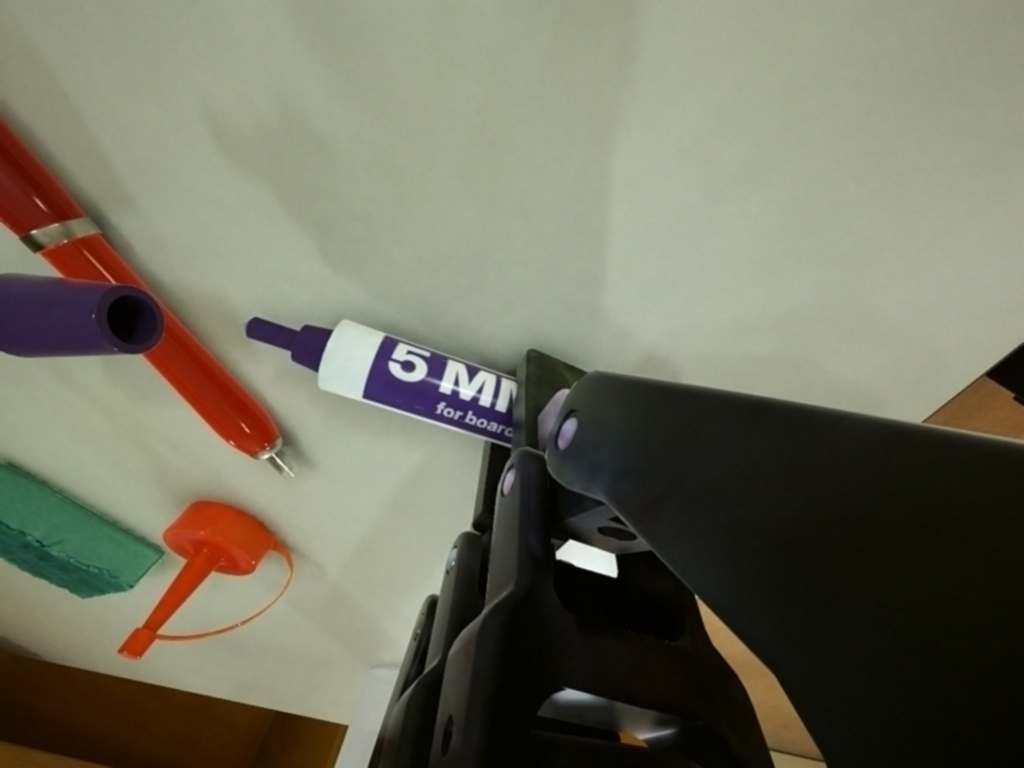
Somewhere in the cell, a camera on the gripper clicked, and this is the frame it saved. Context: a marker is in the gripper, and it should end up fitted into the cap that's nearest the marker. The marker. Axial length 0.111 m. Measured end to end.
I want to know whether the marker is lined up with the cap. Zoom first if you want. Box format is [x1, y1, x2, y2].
[0, 140, 410, 550]
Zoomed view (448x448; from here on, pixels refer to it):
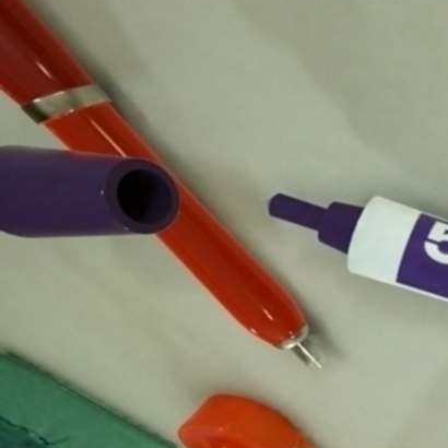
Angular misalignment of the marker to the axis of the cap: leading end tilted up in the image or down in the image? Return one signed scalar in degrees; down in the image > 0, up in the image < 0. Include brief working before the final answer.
Leading end at (265, 201)
30 mm back along its center line: (415, 250)
If it were straight, that would be at (416, 207)
The difference has a component of 44.8 px down in the image
At about 4.79 px/mm, that's 44.8 / 4.79 = 9.4 mm
Its back end leans asin(9.4 / 30) = 18° that way, so its leading end points up in the image
Final answer: -18
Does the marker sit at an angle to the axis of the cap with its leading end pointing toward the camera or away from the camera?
toward
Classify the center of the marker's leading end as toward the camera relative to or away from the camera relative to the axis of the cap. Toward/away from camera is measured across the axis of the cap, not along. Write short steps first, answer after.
Leading end at (265, 201), cap at (146, 196)
Gap along the axis ≈ 27.0 mm
Pushed straight in, it lands at (127, 195)
Its miss has a component of 18.8 px toward the camera
Scale that way ≈ 5.1 px/mm
Offset = 18.8 / 5.1 = 3.7 mm
Final answer: toward
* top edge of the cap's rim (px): (143, 169)
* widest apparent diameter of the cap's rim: 59 px
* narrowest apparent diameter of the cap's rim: 51 px
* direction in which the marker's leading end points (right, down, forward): [-0.92, -0.32, -0.24]
